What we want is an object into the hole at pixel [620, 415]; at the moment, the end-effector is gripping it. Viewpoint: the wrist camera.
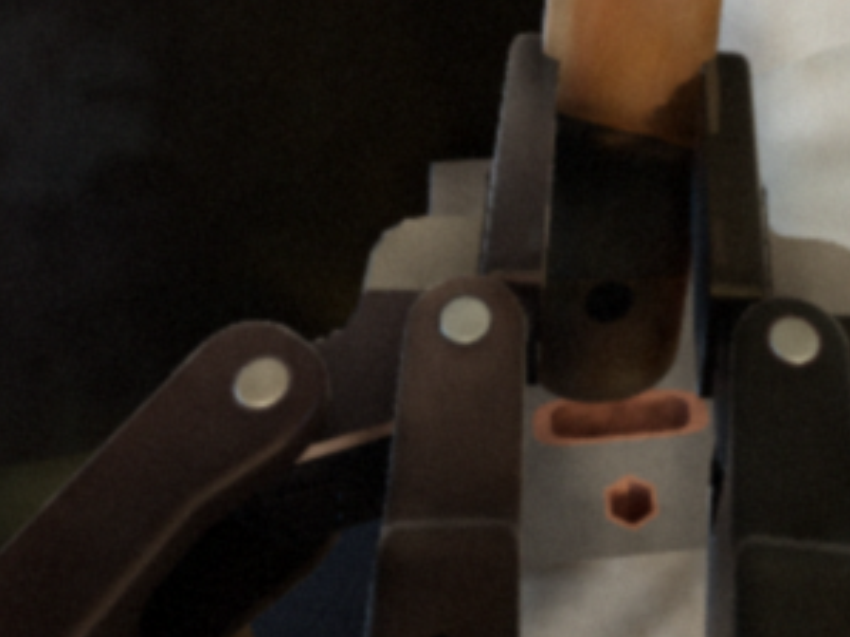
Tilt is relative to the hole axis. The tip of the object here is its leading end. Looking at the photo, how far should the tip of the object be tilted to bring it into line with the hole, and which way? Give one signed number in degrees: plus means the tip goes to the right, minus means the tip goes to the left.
3°
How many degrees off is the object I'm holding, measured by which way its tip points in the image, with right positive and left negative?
-3°
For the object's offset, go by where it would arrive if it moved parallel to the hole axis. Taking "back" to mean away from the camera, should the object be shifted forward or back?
back
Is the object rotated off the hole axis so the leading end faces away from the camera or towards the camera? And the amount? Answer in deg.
towards, 2°
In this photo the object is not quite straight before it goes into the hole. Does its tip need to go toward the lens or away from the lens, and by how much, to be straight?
Away from the lens, 2°
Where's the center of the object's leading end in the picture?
(598, 384)
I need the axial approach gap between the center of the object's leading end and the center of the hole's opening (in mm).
24.2 mm
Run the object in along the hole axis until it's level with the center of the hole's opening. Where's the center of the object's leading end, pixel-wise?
(597, 487)
